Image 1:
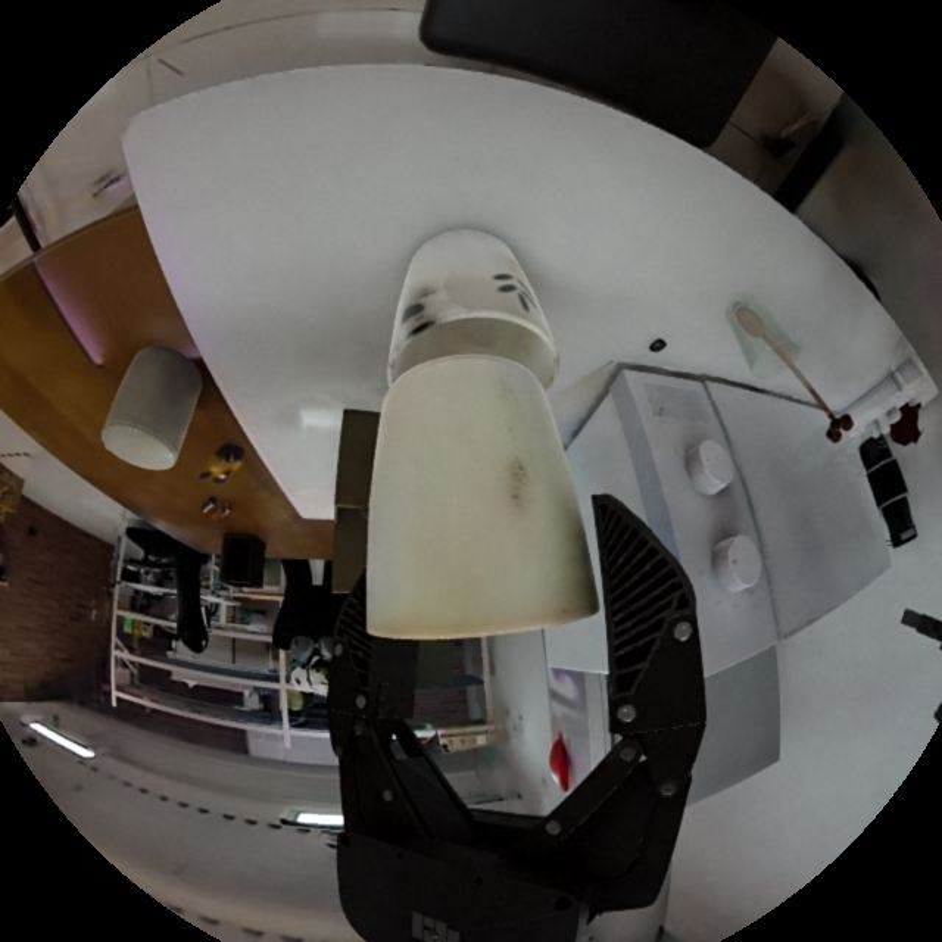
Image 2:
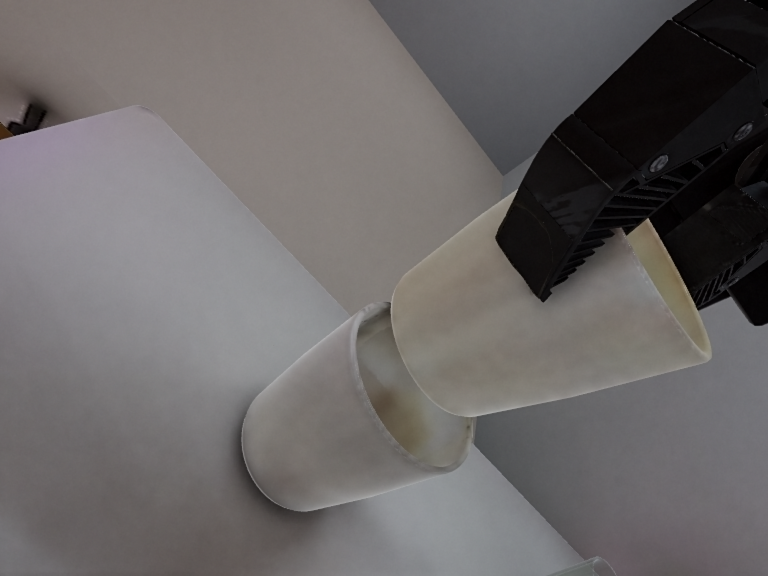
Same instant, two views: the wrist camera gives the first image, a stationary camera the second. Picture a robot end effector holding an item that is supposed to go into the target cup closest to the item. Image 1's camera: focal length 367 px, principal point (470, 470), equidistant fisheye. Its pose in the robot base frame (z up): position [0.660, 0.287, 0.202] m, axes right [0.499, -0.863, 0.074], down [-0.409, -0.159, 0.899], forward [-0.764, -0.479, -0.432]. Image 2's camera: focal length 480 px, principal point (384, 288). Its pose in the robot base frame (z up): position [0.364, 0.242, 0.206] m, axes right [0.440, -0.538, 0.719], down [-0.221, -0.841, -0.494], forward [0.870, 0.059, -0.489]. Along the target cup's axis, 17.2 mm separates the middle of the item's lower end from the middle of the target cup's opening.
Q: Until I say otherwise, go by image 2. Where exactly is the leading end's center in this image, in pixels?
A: (439, 343)
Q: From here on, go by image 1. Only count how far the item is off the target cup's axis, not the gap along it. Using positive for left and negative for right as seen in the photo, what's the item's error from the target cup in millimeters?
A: +5.8 mm
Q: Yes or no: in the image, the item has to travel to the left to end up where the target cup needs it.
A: No
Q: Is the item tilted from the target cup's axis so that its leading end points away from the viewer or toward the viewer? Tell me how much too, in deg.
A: 5° toward
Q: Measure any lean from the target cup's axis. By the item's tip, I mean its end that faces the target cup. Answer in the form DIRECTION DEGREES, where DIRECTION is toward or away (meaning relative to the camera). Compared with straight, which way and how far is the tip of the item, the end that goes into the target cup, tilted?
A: toward 5
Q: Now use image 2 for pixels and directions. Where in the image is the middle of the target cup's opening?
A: (418, 380)
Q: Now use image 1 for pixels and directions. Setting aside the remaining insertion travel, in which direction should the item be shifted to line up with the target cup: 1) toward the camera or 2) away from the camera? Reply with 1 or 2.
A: 2
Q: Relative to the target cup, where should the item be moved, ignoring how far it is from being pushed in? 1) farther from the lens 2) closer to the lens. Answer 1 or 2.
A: 1
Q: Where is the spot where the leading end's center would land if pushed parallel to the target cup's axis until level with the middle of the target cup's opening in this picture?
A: (461, 369)
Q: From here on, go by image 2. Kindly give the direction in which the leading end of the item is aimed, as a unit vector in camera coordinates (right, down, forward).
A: [-0.71, 0.43, 0.55]
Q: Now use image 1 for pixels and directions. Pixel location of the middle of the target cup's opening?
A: (474, 379)
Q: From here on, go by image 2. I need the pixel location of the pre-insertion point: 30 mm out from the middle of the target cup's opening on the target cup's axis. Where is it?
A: (472, 351)
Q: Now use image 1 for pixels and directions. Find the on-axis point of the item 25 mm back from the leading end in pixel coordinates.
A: (468, 453)
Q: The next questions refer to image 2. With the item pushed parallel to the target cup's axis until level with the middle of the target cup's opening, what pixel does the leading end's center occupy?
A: (410, 359)
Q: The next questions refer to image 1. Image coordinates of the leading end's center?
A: (463, 399)
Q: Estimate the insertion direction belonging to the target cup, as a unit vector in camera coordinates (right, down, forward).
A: [-0.07, -0.90, 0.43]
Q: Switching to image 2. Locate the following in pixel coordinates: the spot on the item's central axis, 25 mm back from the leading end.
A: (486, 321)
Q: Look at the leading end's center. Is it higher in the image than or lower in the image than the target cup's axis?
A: higher
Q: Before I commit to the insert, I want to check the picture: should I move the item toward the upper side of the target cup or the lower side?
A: Move it toward the lower side in the picture.
